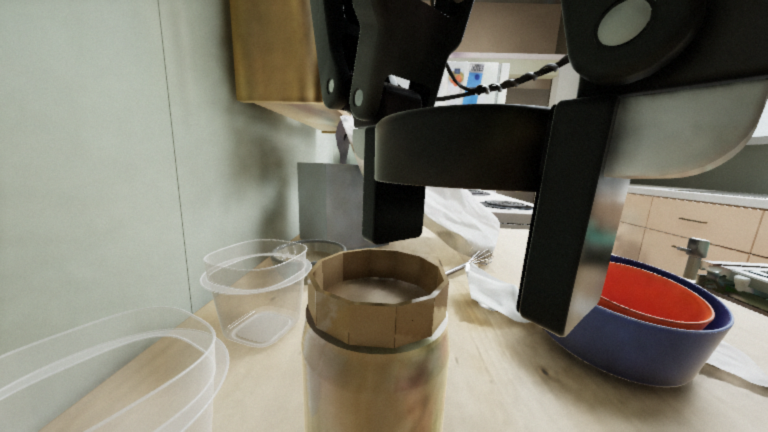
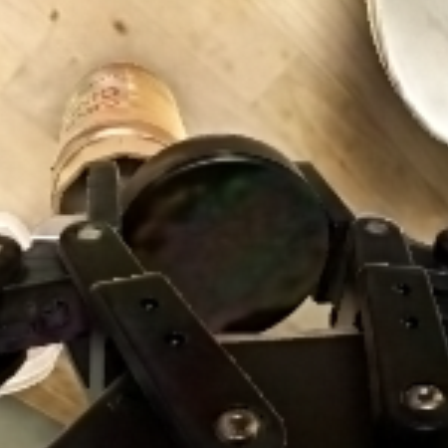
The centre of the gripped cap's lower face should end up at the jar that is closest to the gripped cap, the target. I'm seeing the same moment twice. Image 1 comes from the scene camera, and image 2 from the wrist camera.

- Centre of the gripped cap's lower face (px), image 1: x=466, y=185
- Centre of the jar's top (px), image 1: x=379, y=270
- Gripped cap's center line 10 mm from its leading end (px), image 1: x=469, y=145
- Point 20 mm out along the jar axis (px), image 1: x=381, y=206
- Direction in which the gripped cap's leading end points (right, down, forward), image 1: [-0.02, 0.98, 0.19]
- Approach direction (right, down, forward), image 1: [-0.03, 0.98, 0.20]
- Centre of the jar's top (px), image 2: x=127, y=220
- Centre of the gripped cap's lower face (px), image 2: x=215, y=227
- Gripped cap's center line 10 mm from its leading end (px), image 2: x=222, y=248
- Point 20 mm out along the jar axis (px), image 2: x=130, y=256
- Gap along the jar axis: 27.5 mm
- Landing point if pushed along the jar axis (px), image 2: x=198, y=179
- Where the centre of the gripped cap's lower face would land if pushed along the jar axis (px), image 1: x=456, y=283

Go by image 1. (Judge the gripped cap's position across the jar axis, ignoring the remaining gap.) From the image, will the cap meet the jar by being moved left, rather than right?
Yes

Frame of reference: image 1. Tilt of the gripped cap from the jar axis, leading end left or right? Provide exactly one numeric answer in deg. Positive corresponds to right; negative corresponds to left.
1

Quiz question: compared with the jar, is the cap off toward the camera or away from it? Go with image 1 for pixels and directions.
Toward it

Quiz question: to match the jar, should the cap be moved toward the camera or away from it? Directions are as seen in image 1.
Away from it

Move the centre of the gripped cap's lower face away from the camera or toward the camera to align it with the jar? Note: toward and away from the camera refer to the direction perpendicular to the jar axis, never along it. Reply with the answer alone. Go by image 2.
Away

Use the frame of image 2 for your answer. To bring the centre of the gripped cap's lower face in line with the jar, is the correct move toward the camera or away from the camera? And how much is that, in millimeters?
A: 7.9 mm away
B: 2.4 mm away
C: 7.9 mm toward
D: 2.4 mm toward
A
